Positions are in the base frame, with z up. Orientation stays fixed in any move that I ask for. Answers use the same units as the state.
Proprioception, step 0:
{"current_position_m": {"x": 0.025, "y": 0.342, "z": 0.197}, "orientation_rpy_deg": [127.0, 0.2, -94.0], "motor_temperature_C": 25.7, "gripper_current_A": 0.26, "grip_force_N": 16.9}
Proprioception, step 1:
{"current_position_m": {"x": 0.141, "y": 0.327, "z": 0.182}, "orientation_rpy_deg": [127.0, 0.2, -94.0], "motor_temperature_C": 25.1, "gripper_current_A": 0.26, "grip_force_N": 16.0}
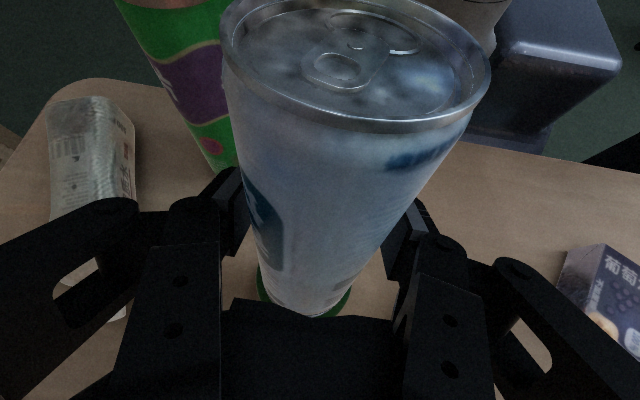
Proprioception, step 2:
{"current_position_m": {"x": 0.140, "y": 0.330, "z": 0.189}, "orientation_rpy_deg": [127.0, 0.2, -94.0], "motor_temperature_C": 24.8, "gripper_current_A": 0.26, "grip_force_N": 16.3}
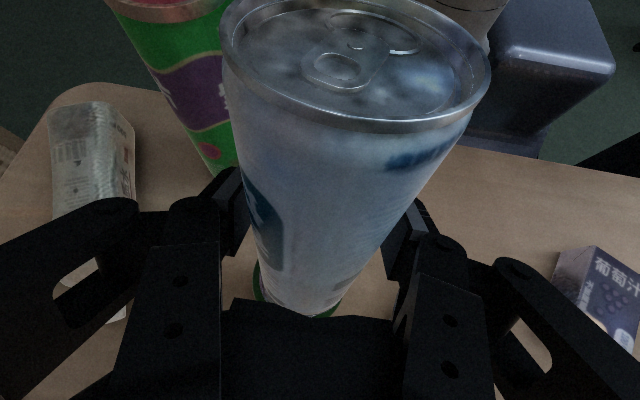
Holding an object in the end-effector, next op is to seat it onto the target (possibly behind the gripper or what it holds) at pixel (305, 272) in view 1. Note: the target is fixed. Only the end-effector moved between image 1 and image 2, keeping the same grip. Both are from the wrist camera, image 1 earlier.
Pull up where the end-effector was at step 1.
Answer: {"x": 0.141, "y": 0.327, "z": 0.182}
